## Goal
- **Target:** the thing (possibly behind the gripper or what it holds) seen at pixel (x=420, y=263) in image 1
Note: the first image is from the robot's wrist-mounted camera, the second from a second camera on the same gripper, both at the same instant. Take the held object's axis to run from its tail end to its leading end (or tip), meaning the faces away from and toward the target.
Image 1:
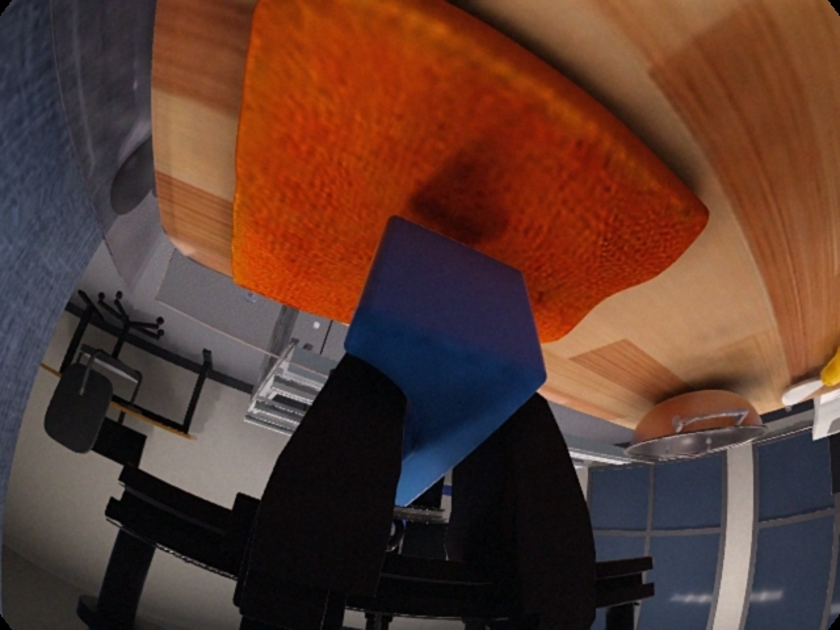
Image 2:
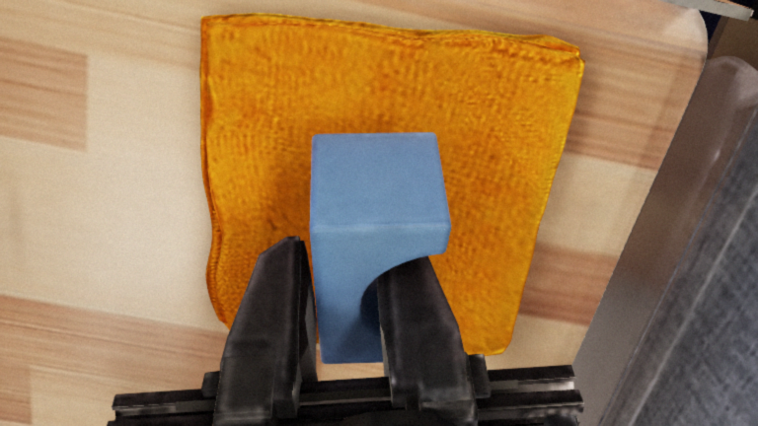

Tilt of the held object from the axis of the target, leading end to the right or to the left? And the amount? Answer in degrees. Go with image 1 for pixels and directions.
left, 2 deg
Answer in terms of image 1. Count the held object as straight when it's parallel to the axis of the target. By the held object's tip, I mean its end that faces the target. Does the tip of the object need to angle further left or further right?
Further right
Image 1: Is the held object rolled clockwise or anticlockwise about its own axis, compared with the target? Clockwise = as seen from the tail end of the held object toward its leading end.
anticlockwise
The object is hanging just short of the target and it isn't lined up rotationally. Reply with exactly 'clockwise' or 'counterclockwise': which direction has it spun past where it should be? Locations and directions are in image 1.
counterclockwise
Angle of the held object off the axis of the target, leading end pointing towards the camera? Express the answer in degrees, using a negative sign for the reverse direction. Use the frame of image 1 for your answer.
-23
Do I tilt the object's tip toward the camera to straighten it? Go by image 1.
Yes.
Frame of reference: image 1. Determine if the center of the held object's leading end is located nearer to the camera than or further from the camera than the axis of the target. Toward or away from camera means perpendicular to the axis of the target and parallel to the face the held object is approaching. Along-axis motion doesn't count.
further
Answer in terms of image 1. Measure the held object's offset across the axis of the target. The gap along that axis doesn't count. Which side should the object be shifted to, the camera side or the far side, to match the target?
The camera side, 9 mm.
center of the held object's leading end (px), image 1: (405, 339)
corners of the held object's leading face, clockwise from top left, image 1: (390, 210), (525, 270), (415, 417), (322, 386)
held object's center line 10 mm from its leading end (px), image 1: (401, 369)
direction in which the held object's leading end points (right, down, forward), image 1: [0.08, -0.63, 0.78]
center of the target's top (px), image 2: (379, 211)
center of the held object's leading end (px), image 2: (371, 212)
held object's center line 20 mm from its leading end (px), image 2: (375, 272)
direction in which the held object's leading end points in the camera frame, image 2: [-0.05, -0.76, 0.65]
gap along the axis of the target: 17 mm
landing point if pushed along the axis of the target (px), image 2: (372, 185)
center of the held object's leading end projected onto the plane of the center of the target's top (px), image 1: (417, 282)
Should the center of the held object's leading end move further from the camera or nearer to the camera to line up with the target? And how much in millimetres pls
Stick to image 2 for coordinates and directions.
further, 8 mm
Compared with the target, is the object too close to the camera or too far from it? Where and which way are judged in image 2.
Too close
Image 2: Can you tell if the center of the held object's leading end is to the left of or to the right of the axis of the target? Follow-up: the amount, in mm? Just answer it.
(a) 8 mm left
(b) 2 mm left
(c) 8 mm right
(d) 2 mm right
b
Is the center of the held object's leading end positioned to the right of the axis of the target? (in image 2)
no
